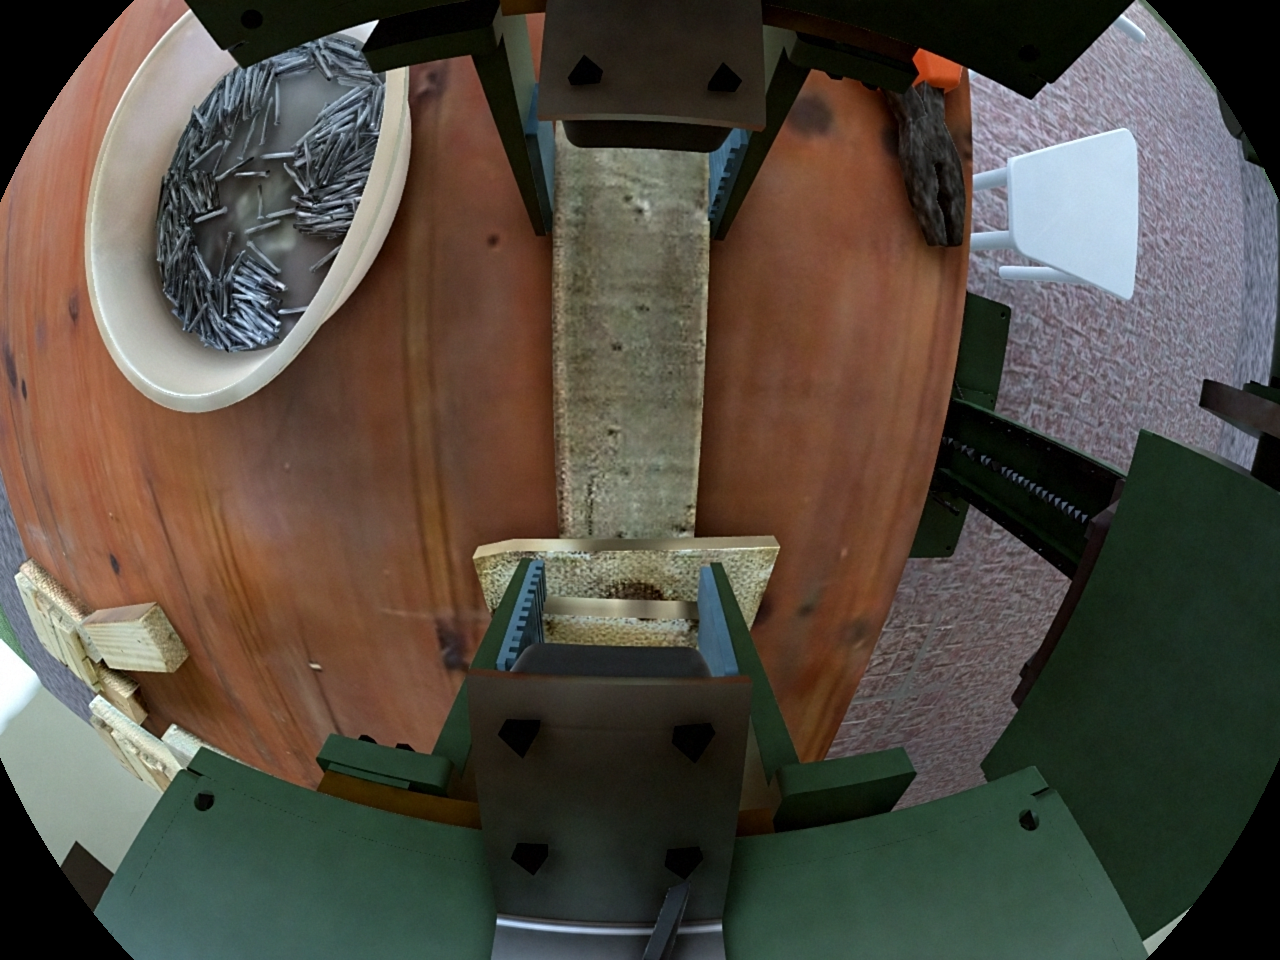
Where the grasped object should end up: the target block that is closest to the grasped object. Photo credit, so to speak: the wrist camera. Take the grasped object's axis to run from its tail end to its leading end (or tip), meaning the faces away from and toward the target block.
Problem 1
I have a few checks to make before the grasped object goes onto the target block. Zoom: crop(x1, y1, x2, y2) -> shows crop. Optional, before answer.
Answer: crop(350, 300, 870, 820)
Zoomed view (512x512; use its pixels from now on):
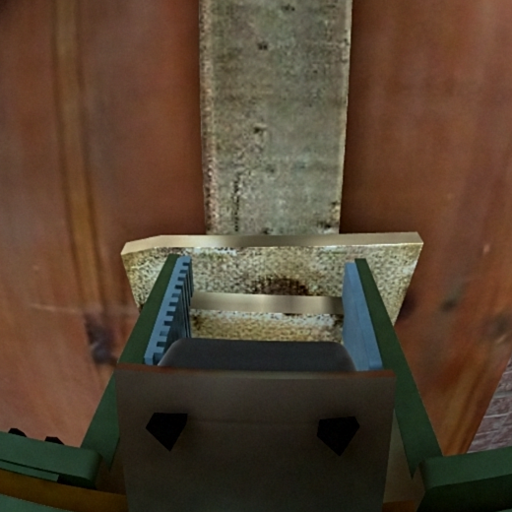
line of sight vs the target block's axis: 37°
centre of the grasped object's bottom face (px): (265, 312)
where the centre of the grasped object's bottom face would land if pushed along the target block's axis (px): (265, 287)

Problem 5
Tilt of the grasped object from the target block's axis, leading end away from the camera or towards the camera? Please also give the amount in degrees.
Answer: towards, 5°

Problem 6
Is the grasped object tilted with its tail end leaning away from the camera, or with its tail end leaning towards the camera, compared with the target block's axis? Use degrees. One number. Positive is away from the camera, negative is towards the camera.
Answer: 5
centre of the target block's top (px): (272, 305)

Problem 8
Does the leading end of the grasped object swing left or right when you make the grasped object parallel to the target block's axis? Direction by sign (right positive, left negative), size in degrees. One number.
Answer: -1
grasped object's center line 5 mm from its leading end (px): (265, 323)

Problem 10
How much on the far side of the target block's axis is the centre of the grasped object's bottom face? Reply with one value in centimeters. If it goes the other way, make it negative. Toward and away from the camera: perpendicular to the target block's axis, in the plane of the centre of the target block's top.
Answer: -0.81

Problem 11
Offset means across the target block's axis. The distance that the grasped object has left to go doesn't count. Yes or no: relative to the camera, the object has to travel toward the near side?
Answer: No
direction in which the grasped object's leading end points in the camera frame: [-0.02, -0.45, 0.90]

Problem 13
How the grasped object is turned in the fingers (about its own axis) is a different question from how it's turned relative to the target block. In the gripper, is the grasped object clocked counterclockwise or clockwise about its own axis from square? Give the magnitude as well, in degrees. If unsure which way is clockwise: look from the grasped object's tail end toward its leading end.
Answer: clockwise, 1°
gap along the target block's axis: 1.49 cm
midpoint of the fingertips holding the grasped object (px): (266, 290)
